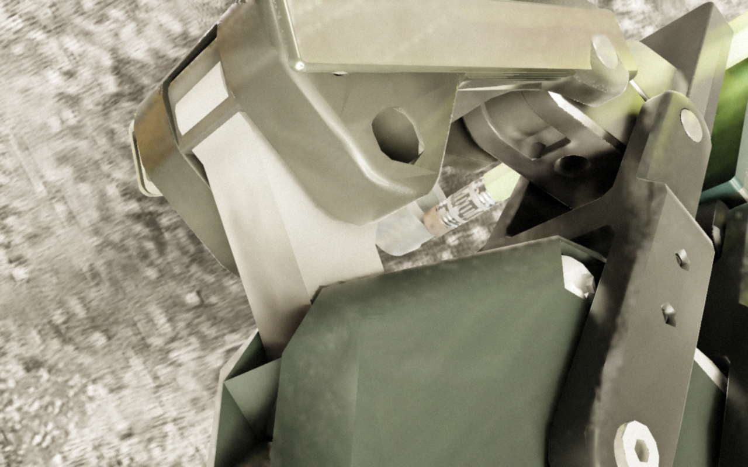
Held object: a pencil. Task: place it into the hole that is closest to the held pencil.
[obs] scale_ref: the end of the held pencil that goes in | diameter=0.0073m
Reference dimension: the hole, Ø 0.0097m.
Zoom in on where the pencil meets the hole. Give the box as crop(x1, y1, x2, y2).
crop(380, 150, 530, 300)
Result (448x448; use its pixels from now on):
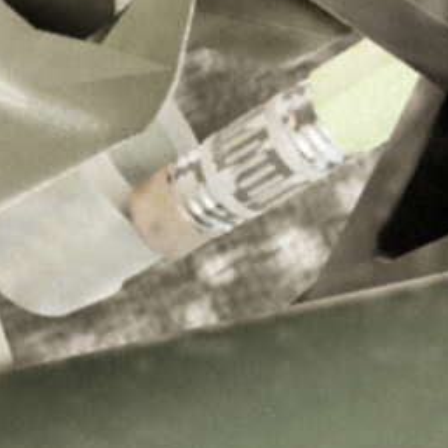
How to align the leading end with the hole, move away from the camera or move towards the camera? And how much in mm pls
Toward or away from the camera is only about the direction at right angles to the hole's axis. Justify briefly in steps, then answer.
Leading end at (154, 223), hole at (140, 148)
Gap along the axis ≈ 0.5 mm
Pushed straight in, it lands at (150, 226)
Its miss has a component of 33.0 px towards the camera
Scale that way ≈ 6.56 px/mm
Offset = 33.0 / 6.56 = 5.0 mm
Final answer: 5.0 mm away
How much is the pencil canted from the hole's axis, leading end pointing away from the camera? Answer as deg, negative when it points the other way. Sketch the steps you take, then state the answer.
If it were straight, the pencil would be seen about 57° from end-on
It's seen about 58° from end-on
Its back end leans 58 - 57 = 1° away from the camera, so its leading end points towards the camera
Final answer: -1
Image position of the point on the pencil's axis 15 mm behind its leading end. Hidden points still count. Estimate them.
(295, 138)
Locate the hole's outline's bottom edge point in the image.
(171, 198)
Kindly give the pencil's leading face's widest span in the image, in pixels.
84
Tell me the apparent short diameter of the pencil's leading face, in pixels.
45
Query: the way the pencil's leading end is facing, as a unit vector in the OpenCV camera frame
[-0.69, 0.43, 0.58]
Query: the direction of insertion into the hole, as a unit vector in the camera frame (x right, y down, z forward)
[-0.68, 0.43, 0.60]
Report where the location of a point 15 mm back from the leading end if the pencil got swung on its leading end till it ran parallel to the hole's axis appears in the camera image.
(294, 139)
